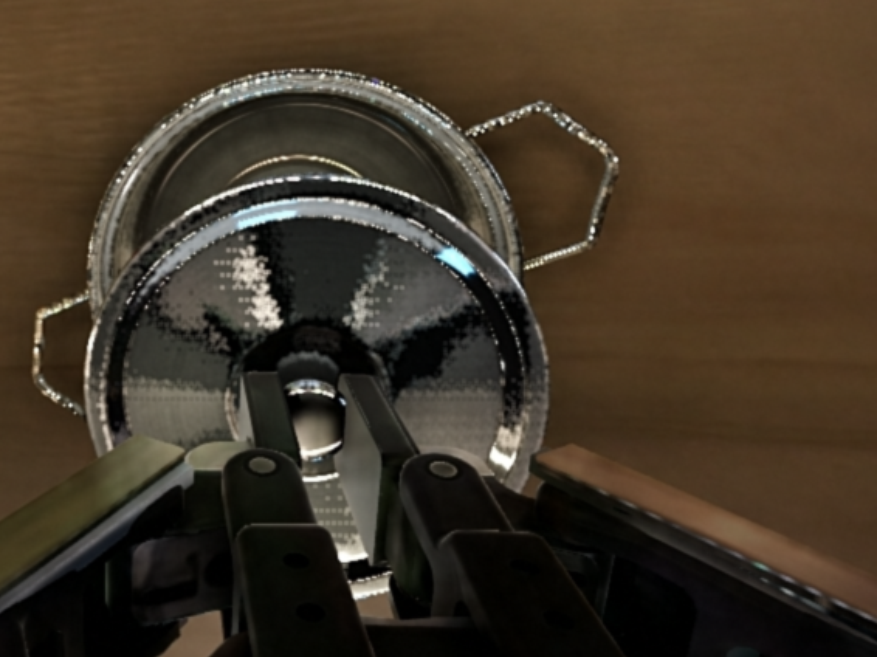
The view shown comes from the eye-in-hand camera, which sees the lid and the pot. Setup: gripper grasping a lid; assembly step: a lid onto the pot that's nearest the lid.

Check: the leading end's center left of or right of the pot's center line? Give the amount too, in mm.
right, 2 mm

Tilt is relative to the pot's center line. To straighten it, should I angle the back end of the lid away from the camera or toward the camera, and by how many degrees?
Away from the camera, 2 degrees

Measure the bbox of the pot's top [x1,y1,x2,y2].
[87, 68, 525, 480]

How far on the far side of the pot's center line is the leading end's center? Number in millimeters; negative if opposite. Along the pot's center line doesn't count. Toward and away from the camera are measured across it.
19

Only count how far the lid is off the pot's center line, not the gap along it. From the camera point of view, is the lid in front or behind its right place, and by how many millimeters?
Behind, 19 mm

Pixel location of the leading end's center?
(307, 399)

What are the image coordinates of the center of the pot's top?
(296, 290)

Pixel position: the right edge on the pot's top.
(525, 285)

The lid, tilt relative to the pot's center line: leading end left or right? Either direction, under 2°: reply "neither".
neither

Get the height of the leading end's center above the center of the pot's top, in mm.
19 mm

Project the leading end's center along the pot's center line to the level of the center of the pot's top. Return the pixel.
(305, 364)

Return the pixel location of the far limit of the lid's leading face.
(311, 595)
